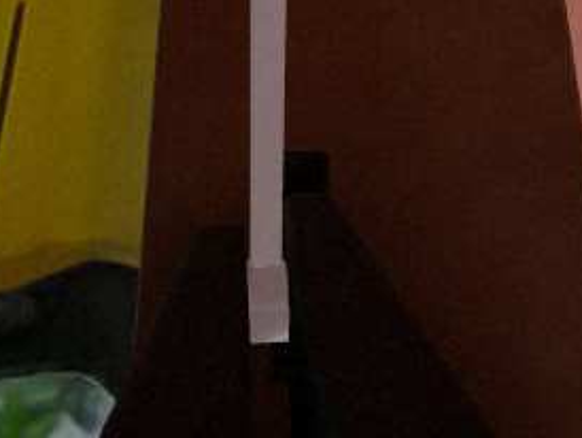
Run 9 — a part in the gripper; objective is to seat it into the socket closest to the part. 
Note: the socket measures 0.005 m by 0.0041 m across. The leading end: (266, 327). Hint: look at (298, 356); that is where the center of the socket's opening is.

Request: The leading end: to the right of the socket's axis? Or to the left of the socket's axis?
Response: Left
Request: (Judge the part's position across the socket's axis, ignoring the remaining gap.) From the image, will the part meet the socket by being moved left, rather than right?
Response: No
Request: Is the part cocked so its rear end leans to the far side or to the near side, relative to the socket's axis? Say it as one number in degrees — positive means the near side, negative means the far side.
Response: -12
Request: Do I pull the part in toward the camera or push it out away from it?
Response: Push it out away from the camera, 3.0 mm.
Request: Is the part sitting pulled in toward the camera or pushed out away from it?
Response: Pulled in toward the camera, 3.0 mm.
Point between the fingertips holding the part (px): (265, 286)
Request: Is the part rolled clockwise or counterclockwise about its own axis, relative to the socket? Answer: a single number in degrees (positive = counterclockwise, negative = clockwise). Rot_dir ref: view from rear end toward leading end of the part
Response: 5
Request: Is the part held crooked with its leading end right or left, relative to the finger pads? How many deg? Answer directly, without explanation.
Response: Left, 1 deg
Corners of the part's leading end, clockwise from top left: (234, 308), (293, 306), (298, 347), (237, 349)
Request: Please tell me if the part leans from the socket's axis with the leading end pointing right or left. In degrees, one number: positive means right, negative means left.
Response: -1
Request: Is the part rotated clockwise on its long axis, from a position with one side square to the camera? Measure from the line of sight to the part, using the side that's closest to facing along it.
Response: No
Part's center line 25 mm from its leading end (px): (269, 59)
